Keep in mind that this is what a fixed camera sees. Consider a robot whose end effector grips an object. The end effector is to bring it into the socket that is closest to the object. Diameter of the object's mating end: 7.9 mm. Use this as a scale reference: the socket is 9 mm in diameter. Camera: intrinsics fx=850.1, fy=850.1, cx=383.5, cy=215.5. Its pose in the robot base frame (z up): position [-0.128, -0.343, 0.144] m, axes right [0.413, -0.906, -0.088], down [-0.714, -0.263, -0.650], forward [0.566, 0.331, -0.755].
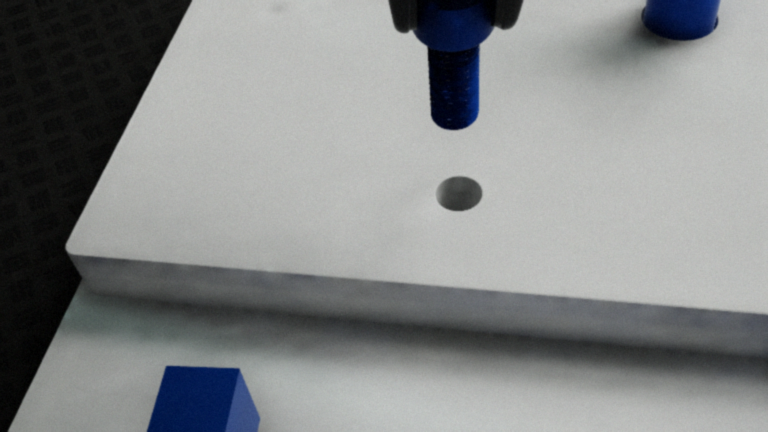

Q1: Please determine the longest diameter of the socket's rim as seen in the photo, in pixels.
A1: 46

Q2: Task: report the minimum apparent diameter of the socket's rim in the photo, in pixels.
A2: 34

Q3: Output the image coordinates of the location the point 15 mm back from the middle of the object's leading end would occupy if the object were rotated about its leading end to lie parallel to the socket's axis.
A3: (452, 42)

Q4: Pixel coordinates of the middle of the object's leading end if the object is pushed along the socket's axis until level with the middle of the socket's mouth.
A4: (458, 219)

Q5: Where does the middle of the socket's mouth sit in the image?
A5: (458, 193)

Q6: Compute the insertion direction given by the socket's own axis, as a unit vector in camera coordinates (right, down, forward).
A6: [0.09, 0.65, 0.76]

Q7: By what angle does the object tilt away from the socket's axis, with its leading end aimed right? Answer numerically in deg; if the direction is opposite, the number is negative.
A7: 0

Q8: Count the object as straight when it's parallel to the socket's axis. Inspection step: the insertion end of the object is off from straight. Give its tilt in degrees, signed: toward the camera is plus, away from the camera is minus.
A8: -5°

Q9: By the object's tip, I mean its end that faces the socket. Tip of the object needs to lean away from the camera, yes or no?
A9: No

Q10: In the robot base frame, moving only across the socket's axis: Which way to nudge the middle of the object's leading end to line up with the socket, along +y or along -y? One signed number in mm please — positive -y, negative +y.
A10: -2

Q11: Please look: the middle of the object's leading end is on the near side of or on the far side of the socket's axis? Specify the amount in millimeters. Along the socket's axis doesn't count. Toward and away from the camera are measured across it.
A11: 7 mm to the near side

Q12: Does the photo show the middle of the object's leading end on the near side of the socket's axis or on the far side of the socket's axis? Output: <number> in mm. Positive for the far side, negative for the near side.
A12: -7

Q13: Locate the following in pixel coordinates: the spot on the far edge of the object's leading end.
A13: (454, 96)

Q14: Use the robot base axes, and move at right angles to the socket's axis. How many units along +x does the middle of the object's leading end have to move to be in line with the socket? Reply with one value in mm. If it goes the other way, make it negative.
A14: 6

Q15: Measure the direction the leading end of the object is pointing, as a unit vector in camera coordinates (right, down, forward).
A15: [0.08, 0.58, 0.81]

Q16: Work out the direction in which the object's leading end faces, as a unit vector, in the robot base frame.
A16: [0.08, 0.04, -1.00]

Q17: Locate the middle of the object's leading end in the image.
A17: (454, 114)

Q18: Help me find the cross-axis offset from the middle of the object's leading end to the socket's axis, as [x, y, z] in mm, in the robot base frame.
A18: [6.2, 2.4, 0.0]
